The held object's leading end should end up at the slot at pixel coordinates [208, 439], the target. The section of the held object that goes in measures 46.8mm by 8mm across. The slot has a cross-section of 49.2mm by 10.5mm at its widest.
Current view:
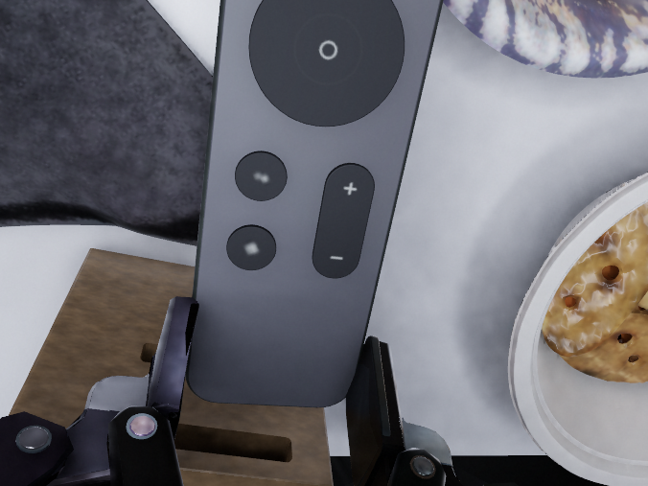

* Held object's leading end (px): (266, 399)
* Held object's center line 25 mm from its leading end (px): (278, 325)
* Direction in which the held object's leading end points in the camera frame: [-0.18, 0.88, 0.44]
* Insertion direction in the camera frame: [-0.27, 0.86, 0.43]
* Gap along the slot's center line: 17.1 mm
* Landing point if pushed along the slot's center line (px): (253, 444)
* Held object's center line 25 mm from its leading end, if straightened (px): (286, 327)

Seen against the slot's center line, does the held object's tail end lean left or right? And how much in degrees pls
4.9 degrees left

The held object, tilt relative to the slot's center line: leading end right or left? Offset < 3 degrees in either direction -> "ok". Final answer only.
Right

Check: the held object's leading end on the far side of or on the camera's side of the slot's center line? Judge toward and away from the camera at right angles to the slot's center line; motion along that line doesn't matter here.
Far side

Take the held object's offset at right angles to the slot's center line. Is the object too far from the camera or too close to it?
Too far from the camera, by 2.2 mm.

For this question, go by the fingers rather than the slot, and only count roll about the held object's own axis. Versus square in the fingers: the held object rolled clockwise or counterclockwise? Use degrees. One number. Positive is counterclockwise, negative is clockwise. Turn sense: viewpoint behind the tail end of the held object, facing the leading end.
1.5

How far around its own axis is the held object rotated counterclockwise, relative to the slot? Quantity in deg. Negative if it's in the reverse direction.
1.4
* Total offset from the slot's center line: 13.2 mm
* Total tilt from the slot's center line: 4.9 degrees
